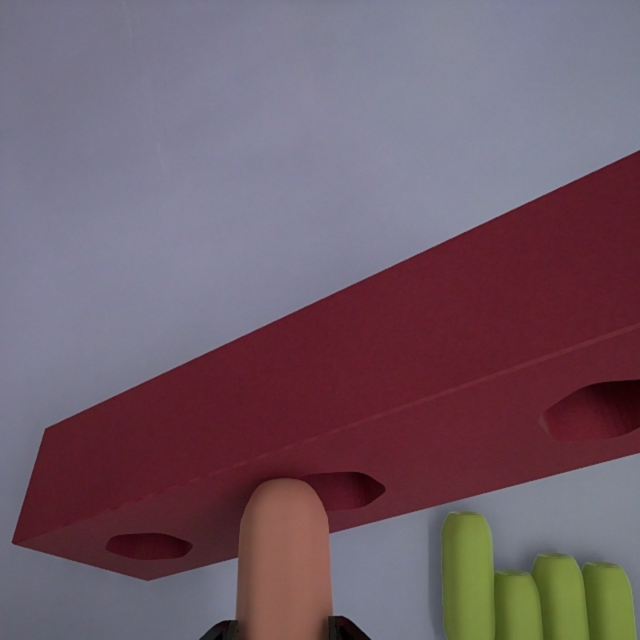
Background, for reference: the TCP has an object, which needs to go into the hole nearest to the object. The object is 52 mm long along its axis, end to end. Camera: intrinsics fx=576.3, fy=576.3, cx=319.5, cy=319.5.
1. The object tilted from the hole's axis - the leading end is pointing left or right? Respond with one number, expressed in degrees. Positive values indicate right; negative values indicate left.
0
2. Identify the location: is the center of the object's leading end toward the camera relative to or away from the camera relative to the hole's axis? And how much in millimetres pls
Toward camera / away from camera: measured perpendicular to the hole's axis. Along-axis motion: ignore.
toward, 6.5 mm
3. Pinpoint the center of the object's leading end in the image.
[284, 488]
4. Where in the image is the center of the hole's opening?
[333, 492]
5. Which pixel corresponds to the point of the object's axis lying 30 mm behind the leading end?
[284, 623]
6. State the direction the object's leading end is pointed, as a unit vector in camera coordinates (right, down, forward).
[-0.04, -0.76, 0.64]
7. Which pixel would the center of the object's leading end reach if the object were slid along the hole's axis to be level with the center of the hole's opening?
[284, 483]
